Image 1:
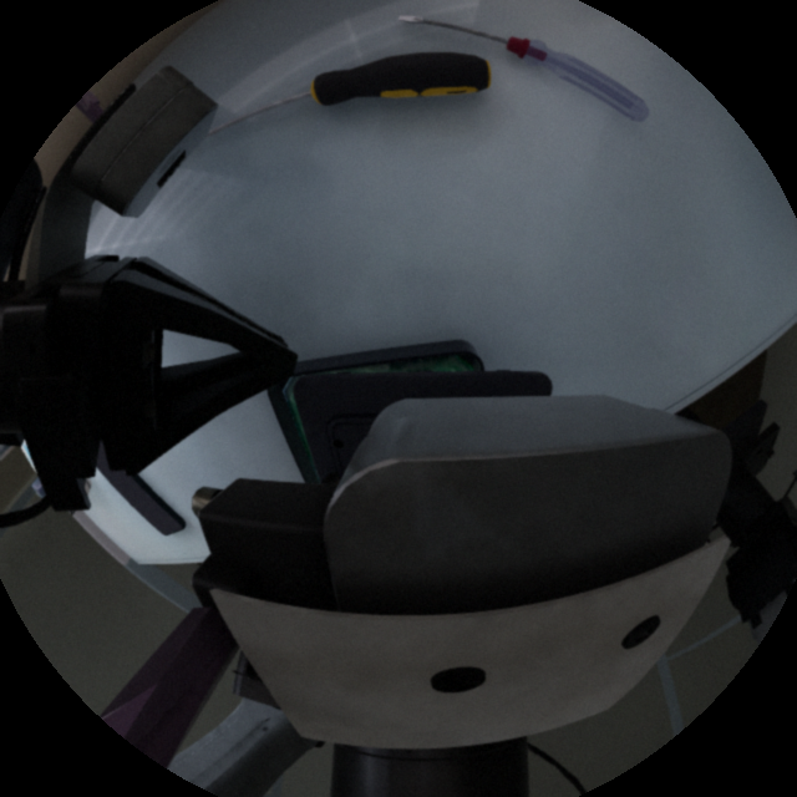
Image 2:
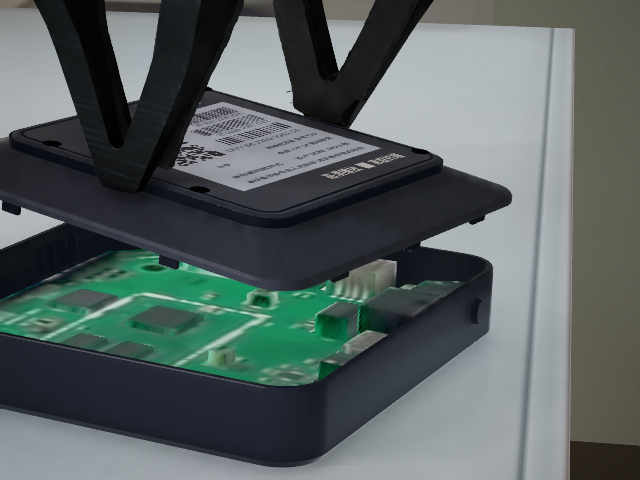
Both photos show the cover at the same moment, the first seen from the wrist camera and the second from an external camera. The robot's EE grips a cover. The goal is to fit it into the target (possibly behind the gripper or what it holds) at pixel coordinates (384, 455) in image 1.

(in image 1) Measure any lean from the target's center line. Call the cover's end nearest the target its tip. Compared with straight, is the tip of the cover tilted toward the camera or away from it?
The tip is tilted 6° toward the camera.
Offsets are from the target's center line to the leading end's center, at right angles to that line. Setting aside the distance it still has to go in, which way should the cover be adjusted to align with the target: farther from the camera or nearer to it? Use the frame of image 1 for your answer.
Farther
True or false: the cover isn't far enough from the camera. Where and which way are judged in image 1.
True
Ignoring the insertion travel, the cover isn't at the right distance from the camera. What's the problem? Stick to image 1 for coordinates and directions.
It's too close to the camera.
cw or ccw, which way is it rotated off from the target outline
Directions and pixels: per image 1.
cw
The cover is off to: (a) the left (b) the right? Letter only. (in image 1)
b
